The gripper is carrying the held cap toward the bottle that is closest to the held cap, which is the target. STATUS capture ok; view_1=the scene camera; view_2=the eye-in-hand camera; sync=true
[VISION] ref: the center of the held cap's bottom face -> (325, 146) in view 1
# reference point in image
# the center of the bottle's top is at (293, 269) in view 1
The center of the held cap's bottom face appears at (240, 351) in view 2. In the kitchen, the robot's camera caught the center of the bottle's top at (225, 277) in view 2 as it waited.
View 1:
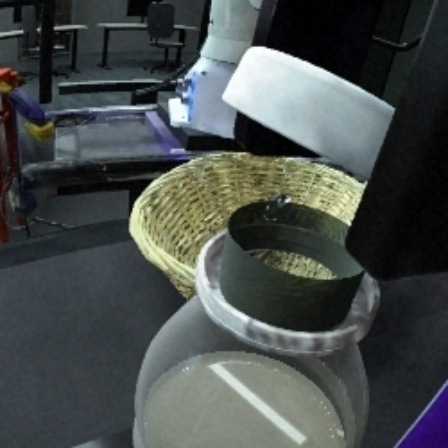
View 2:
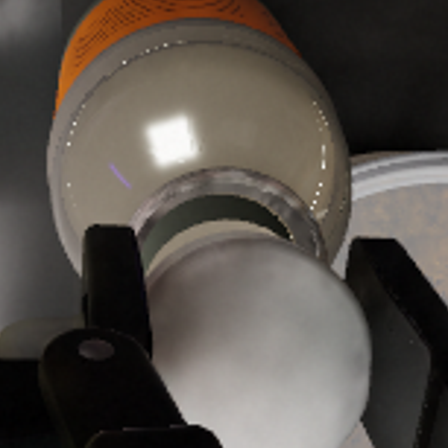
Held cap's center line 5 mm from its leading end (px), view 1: (341, 118)
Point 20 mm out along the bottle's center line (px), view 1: (323, 171)
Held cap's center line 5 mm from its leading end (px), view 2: (245, 358)
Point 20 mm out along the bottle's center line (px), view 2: (238, 332)
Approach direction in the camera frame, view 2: [0.04, -0.37, 0.93]
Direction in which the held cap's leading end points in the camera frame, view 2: [0.03, -0.10, 0.99]
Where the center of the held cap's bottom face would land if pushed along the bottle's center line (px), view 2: (223, 281)
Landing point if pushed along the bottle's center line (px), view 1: (289, 269)
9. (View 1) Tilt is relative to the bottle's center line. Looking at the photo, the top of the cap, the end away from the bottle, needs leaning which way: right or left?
left
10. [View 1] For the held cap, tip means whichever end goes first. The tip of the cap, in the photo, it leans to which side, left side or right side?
left
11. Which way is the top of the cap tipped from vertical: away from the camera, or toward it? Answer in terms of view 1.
away
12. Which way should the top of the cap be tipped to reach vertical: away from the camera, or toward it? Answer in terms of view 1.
toward
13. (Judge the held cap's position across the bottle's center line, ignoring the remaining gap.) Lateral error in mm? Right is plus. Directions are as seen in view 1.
-1 mm
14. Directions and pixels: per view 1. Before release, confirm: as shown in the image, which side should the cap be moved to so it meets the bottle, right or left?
Right
